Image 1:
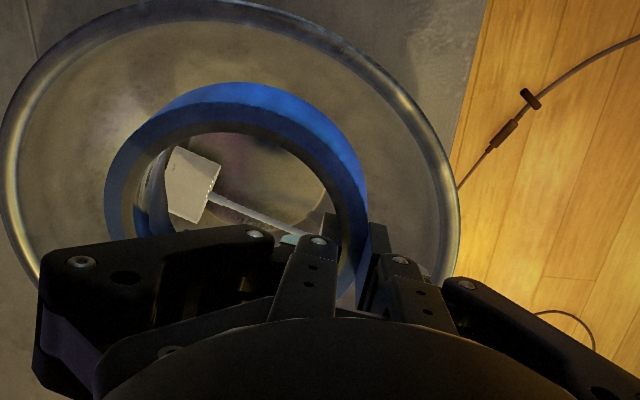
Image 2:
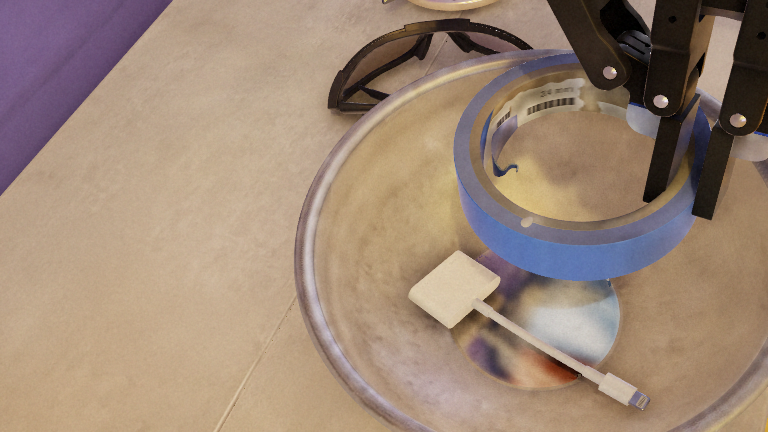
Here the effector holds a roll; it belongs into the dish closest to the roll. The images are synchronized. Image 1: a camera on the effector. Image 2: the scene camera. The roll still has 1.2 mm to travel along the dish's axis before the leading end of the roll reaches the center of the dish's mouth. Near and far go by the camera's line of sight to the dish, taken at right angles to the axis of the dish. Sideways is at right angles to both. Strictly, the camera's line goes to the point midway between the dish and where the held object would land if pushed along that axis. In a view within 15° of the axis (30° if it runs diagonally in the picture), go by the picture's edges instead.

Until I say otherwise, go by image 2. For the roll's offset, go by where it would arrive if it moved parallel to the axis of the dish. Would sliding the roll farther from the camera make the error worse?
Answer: Yes
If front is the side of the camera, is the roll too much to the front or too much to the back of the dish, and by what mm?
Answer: Too much to the back, 21 mm.
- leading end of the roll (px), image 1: (248, 199)
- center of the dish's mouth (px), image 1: (225, 245)
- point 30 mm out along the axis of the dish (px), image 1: (207, 291)
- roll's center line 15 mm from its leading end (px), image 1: (240, 218)
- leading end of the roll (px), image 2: (576, 178)
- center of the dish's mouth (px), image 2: (532, 222)
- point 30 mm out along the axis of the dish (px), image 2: (531, 175)
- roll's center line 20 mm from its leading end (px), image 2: (578, 147)
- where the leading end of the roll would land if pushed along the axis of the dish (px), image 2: (575, 180)
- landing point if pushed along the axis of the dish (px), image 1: (249, 198)
